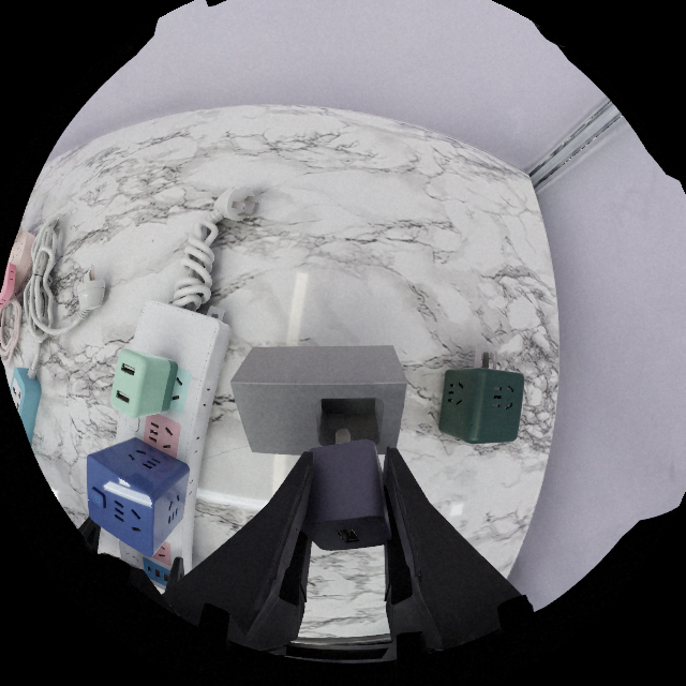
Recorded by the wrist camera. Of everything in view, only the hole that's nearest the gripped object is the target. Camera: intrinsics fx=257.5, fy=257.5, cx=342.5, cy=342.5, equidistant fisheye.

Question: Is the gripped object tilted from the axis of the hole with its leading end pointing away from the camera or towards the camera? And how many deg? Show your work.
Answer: If it were straight, the gripped object would be seen about 47° from end-on
It's seen about 46° from end-on
Its tail end leans 47 - 46 = 1° towards the camera, so its leading end points away from the camera
Answer: Away, 1 deg
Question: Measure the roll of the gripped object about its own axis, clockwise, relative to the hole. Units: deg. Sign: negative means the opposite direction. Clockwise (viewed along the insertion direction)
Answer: -14
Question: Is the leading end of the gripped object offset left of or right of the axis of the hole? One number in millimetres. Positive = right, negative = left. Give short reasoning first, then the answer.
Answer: Leading end at (346, 438), hole at (349, 425)
Gap along the axis ≈ 8.9 mm
Pushed straight in, it lands at (345, 426)
Its miss has a component of 3.8 px left
Scale that way ≈ 2.03 px/mm
Offset = 3.8 / 2.03 = 1.9 mm
Answer: -1.9
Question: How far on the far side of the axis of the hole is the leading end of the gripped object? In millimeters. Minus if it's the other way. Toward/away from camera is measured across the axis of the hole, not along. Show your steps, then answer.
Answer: Leading end at (346, 438), hole at (349, 425)
Gap along the axis ≈ 8.9 mm
Pushed straight in, it lands at (345, 426)
Its miss has a component of 0.9 px away from the camera
Scale that way ≈ 1.45 px/mm
Offset = 0.9 / 1.45 = 0.6 mm
Answer: 0.6
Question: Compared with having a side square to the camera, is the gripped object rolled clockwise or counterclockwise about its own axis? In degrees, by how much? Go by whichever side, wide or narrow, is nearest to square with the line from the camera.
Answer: Counterclockwise, 13 deg
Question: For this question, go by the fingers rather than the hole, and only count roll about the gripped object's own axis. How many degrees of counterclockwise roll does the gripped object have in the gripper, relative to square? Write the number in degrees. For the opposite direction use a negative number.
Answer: 14
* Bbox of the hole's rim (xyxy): [314, 397, 385, 447]
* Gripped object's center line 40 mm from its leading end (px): (347, 514)
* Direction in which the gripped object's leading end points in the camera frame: [-0.01, -0.42, 0.91]
